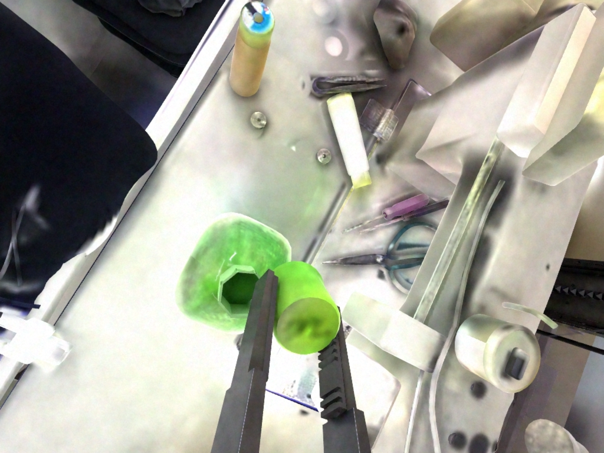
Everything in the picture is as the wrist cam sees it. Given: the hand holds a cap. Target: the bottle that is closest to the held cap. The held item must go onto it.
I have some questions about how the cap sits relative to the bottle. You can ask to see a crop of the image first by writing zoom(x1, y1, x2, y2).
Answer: zoom(200, 180, 410, 390)
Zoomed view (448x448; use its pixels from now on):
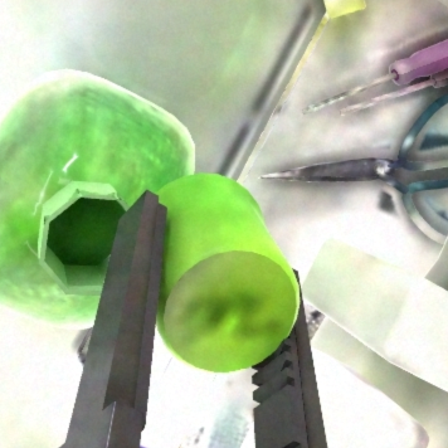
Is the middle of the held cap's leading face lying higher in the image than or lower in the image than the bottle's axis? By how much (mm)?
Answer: higher, 4.0 mm
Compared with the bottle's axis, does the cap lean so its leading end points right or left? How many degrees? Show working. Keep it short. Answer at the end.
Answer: Leading end at (199, 236)
30 mm back along its center line: (226, 295)
If it were straight, that would be at (233, 264)
The difference has a component of 5.4 px left
At about 4.24 px/mm, that's 5.4 / 4.24 = 1.3 mm
Its back end leans asin(1.3 / 30) = 2° that way, so its leading end points right
Answer: right, 2°
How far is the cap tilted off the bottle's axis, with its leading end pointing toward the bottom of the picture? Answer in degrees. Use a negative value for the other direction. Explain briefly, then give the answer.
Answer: Leading end at (199, 236)
30 mm back along its center line: (226, 295)
If it were straight, that would be at (233, 264)
The difference has a component of 32.0 px toward the bottom of the picture
At about 4.44 px/mm, that's 32.0 / 4.44 = 7.2 mm
Its back end leans asin(7.2 / 30) = 14° that way, so its leading end points toward the top of the picture
Answer: -14
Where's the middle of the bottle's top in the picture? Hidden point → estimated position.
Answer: (94, 244)
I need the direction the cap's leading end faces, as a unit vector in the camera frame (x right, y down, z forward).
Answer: [-0.24, -0.24, 0.94]
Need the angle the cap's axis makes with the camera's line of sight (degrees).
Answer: 29°
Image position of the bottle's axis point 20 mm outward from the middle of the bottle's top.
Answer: (101, 261)
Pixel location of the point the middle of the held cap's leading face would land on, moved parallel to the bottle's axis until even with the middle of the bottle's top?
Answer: (184, 225)
